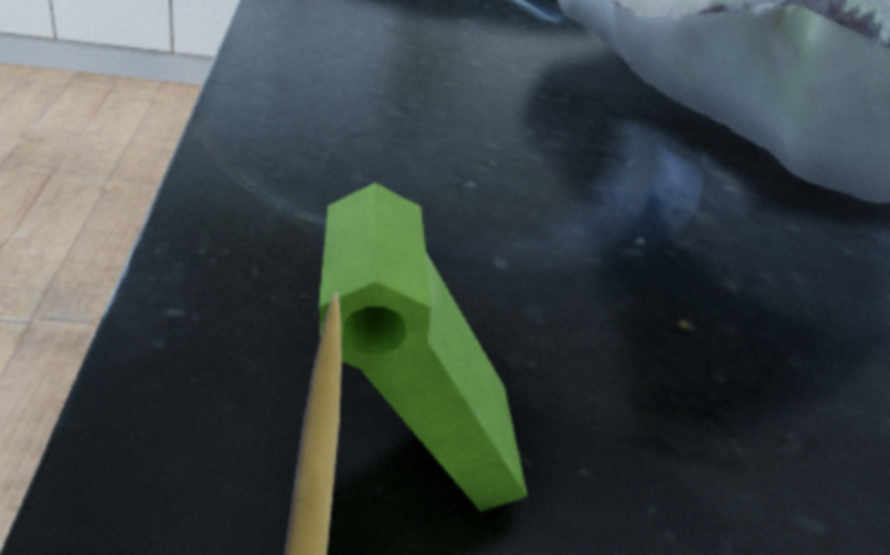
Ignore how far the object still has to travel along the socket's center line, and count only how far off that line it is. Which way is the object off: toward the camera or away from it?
Toward the camera, 8.0 mm.
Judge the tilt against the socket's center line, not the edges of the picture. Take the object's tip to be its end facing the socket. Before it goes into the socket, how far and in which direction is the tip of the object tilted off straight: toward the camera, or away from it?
4° toward the camera
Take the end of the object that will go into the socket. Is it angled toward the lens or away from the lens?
Toward the lens
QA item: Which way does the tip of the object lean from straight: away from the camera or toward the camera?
The tip leans 4° toward the camera.
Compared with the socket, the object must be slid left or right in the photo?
Right
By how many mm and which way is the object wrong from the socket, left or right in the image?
5.8 mm left
